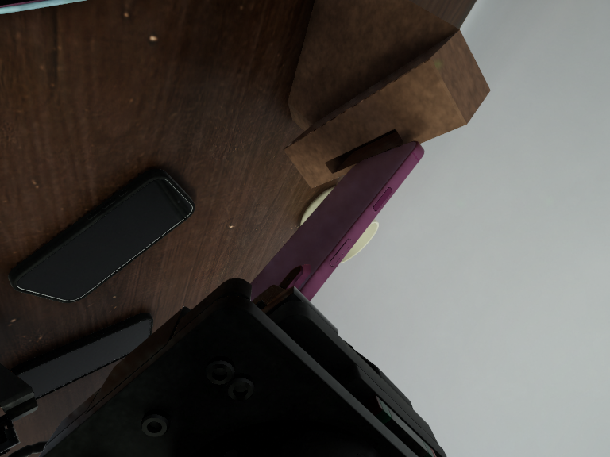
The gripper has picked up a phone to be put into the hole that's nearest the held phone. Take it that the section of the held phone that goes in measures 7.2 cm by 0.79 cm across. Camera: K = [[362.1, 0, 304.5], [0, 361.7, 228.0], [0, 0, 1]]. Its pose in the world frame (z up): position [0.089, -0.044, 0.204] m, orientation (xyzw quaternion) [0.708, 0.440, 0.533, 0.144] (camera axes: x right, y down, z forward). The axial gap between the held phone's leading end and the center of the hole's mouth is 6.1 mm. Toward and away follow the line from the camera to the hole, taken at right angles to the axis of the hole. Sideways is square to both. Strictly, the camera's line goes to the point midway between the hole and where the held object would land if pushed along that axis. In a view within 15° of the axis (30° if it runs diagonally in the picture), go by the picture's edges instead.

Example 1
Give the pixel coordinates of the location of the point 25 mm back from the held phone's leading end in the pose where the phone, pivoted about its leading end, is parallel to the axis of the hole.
(372, 174)
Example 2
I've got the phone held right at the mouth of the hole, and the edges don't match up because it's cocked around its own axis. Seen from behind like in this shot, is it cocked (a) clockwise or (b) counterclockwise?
b
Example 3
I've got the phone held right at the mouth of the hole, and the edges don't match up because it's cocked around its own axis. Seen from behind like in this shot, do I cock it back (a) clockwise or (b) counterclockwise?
a
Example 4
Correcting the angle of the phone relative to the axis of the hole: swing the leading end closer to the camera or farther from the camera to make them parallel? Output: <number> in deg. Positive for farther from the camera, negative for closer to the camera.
12
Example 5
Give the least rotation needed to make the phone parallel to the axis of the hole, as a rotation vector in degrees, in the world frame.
[-3, -3, -11]
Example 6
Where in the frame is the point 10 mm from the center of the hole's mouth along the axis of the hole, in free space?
(353, 160)
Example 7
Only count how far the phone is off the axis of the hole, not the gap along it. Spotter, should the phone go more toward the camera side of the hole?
No
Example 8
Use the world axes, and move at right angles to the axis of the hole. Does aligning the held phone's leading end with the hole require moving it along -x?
no
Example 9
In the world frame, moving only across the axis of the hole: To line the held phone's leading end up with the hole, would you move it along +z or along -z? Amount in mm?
21 mm -z
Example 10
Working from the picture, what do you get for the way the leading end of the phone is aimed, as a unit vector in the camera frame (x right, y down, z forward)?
[0.61, -0.71, 0.36]
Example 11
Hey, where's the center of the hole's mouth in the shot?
(360, 153)
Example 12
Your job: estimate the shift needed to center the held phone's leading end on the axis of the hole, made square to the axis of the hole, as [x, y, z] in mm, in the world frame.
[15.8, -9.8, -21.5]
